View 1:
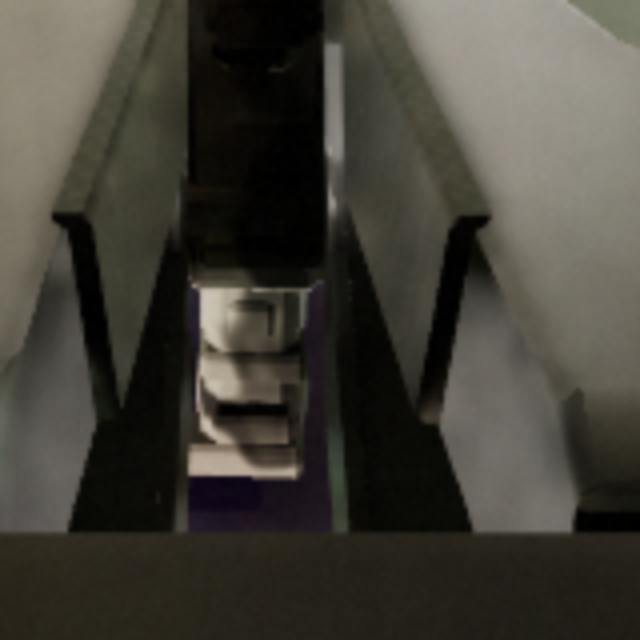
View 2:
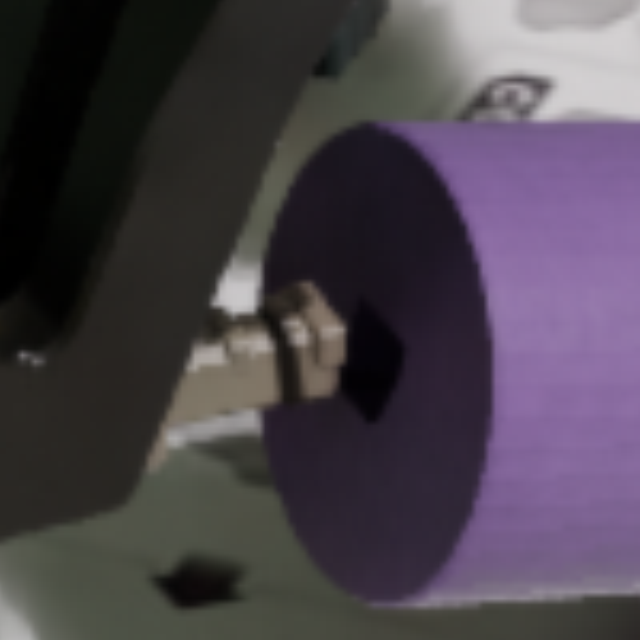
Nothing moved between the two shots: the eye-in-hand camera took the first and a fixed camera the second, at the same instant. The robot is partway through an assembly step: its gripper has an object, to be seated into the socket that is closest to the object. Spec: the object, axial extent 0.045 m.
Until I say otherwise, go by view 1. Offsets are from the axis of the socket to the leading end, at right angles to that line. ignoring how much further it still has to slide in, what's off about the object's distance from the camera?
it's too close

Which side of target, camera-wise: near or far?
Near.

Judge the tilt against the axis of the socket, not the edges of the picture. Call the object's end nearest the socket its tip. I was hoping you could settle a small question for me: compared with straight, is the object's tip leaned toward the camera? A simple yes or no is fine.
Yes

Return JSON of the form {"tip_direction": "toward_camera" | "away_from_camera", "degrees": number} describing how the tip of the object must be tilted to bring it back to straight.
{"tip_direction": "away_from_camera", "degrees": 13}

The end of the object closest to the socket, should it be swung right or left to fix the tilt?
It should be swung right.

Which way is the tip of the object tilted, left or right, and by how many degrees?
Left, 5 degrees

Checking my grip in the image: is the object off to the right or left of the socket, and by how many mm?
Right, 2.4 mm

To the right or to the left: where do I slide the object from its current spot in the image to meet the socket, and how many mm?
To the left, 2.4 mm

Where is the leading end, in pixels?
(243, 437)

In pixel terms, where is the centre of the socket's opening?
(198, 453)

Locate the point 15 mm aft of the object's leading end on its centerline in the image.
(245, 210)

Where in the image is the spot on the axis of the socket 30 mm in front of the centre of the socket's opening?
(155, 84)

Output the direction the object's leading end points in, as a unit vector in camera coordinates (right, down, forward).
[0.01, 0.81, 0.59]

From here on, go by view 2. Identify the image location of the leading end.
(328, 342)

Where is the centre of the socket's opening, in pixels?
(370, 365)

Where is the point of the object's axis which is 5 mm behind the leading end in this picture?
(259, 357)

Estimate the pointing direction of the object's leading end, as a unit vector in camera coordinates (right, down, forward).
[0.89, -0.22, 0.40]

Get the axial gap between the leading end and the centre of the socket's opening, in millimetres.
2.1

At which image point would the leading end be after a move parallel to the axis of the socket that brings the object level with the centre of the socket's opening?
(355, 341)

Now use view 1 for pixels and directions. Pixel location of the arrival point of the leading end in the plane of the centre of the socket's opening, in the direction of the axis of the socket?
(245, 459)
